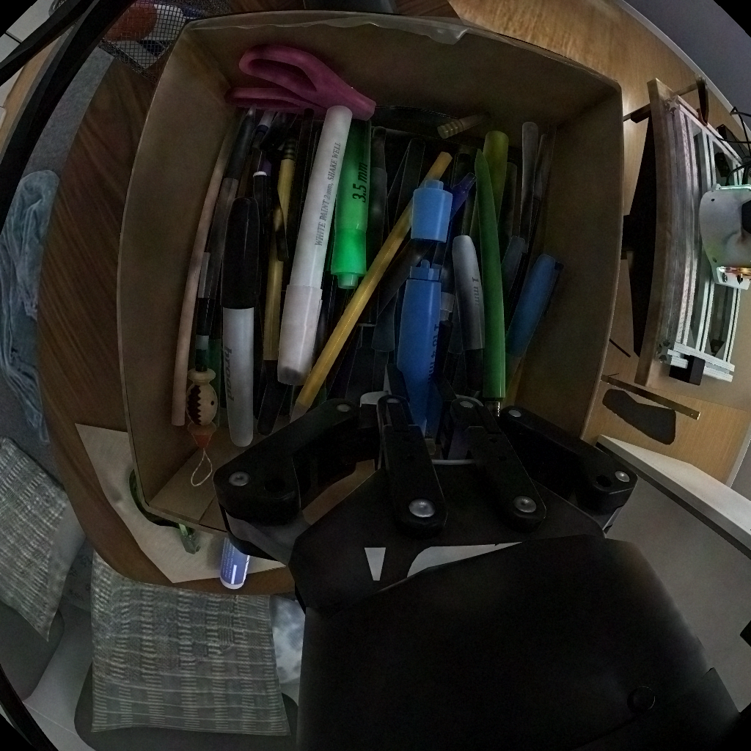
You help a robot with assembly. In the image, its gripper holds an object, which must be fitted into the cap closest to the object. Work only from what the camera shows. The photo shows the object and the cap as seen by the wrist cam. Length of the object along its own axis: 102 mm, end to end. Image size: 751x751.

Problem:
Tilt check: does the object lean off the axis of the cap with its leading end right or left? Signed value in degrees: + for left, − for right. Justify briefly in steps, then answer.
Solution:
Leading end at [425, 259]
50 mm back along its center line: [415, 366]
If it were straight, that would be at [413, 365]
The difference has a component of 2.3 px right
At about 2.1 px/mm, that's 2.3 / 2.1 = 1.1 mm
Its back end leans asin(1.1 / 50) = 1° that way, so its leading end points left
Answer: 1
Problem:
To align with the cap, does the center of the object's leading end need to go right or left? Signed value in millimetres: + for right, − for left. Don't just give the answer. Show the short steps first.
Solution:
Leading end at [425, 259], cap at [428, 240]
Gap along the axis ≈ 9.0 mm
Pushed straight in, it lands at [427, 239]
Its miss has a component of 0.6 px left
Scale that way ≈ 2.24 px/mm
Offset = 0.6 / 2.24 = 0.3 mm
Answer: 0.3
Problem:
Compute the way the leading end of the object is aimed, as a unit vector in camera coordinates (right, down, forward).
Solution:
[0.07, -0.95, -0.32]
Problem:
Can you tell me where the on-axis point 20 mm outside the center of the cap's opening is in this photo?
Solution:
[423, 283]
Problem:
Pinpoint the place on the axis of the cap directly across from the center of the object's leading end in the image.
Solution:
[426, 259]
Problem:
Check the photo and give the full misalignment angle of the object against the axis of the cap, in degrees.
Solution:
1°
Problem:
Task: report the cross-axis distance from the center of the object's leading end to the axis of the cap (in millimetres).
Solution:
1.6 mm
